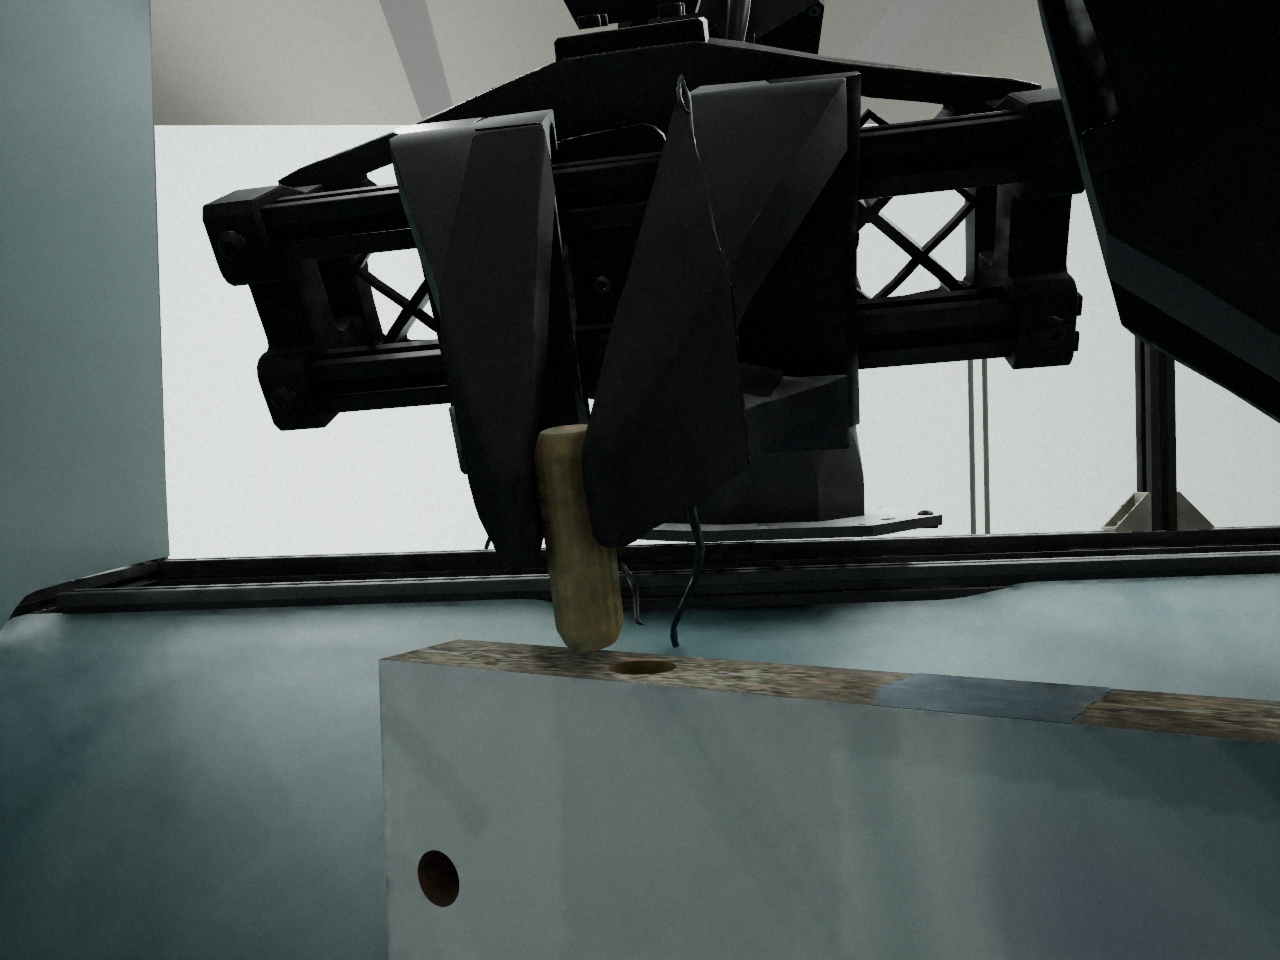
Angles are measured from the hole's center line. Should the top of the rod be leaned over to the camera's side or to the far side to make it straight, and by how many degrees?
To the far side, 11 degrees.
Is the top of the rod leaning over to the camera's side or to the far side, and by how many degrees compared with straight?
To the camera's side, 11 degrees.
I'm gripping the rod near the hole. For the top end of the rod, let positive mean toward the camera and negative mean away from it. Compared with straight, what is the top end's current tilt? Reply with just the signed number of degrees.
11
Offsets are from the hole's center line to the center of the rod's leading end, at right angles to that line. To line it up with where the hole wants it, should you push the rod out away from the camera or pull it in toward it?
Push out
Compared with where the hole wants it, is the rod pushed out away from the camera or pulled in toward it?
Pulled in
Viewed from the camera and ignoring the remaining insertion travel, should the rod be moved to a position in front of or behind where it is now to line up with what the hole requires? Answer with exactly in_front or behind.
behind
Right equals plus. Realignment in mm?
6 mm
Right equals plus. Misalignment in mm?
-6 mm
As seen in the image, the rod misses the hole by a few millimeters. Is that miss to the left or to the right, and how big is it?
To the left, 6 mm
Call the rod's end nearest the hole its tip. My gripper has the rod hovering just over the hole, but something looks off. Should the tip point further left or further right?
Further left.
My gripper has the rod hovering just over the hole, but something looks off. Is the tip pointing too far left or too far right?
Too far right.
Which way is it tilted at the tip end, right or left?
right
